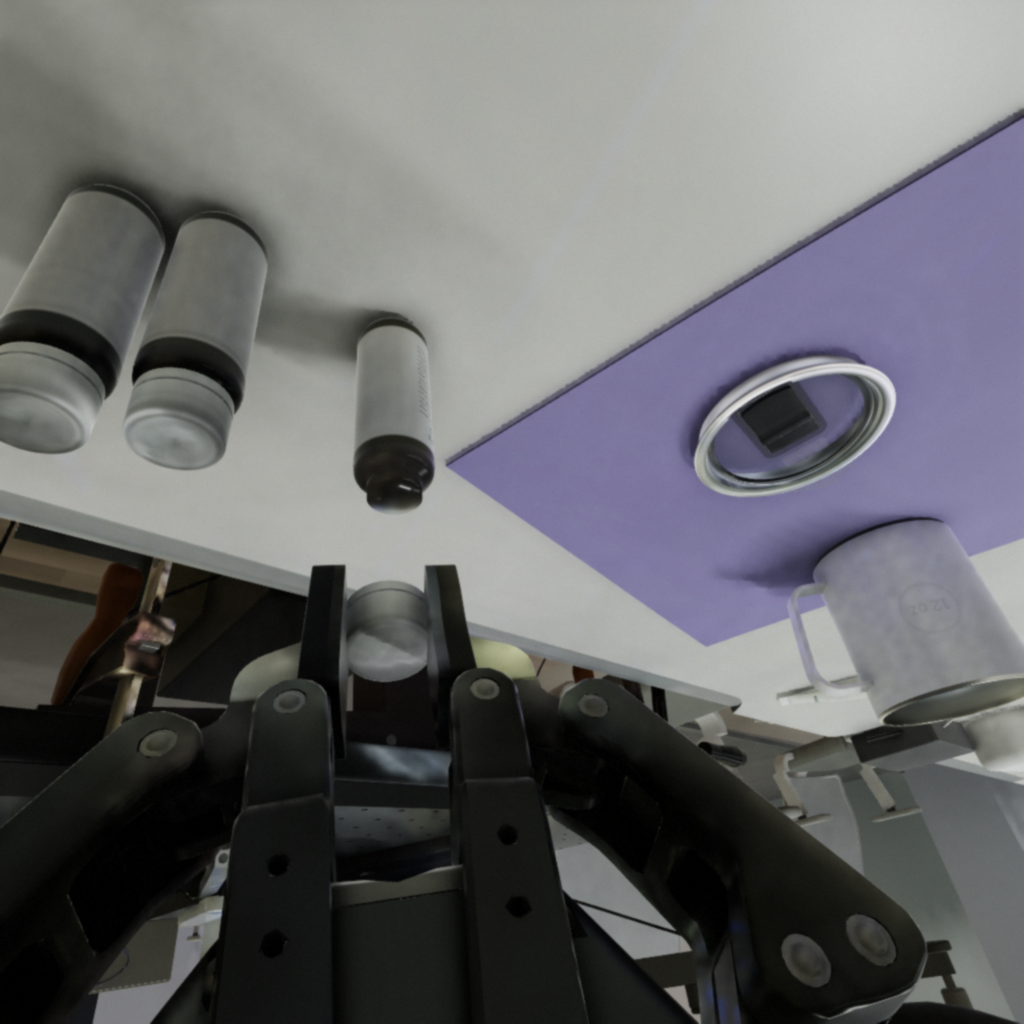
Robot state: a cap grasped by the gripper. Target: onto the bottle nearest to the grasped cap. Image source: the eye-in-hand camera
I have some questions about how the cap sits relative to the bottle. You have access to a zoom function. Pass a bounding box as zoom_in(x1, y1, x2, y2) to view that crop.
zoom_in(240, 390, 550, 700)
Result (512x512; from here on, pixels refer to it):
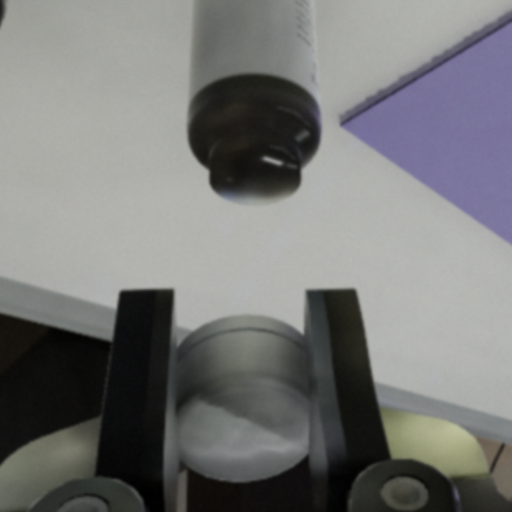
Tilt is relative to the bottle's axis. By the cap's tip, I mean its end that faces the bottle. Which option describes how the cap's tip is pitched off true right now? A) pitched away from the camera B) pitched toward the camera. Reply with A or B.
A
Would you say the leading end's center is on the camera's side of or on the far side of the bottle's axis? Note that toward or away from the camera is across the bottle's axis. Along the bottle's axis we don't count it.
Camera's side
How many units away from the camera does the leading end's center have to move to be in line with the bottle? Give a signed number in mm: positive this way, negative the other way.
3.8
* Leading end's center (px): (244, 367)
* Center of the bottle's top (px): (255, 179)
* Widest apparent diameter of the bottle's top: 93 px
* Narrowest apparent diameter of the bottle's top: 55 px
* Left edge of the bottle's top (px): (208, 179)
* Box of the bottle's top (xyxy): [208, 151, 301, 205]
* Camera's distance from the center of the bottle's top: 18.0 cm
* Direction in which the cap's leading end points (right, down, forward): [-0.18, -0.56, 0.81]
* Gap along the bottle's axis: 38.1 mm
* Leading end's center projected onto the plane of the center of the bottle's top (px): (243, 166)
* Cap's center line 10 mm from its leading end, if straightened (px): (244, 429)
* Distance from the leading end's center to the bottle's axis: 4.3 mm
